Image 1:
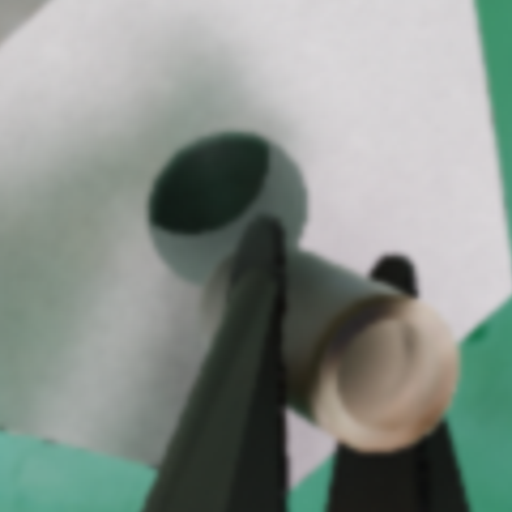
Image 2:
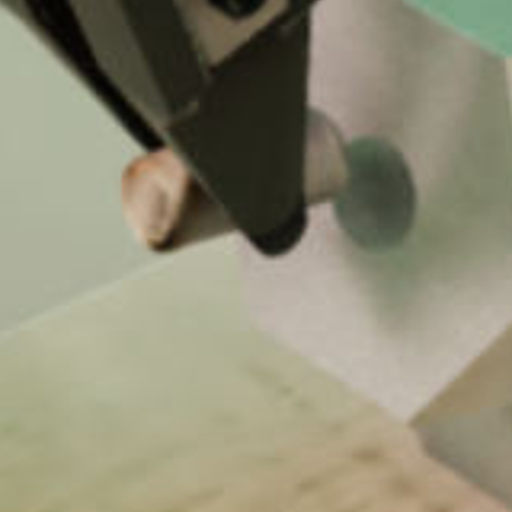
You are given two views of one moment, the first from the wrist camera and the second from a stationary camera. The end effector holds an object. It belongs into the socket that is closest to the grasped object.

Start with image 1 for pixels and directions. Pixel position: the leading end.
(262, 307)

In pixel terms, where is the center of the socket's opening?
(228, 211)

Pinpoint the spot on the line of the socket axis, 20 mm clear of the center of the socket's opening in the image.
(297, 311)

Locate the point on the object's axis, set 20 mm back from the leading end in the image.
(386, 374)

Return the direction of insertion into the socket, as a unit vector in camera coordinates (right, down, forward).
[-0.15, -0.23, 0.96]

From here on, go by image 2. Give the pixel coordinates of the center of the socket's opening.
(372, 194)

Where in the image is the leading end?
(319, 153)

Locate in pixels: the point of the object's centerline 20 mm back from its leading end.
(153, 204)

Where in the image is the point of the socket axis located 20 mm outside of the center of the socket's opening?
(228, 221)

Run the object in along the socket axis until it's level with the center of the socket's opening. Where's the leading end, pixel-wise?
(365, 144)

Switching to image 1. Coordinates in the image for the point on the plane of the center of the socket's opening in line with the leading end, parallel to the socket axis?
(241, 276)

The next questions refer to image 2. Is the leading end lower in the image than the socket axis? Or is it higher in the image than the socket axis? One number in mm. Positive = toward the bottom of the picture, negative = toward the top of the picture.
-4.9

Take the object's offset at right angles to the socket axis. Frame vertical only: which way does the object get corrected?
Toward the bottom

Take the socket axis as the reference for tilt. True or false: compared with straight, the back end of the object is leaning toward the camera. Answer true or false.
false

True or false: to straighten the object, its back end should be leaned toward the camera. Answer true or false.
true

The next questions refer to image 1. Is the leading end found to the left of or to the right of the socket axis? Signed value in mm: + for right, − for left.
+1.0

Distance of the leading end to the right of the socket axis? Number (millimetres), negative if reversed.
+1.0
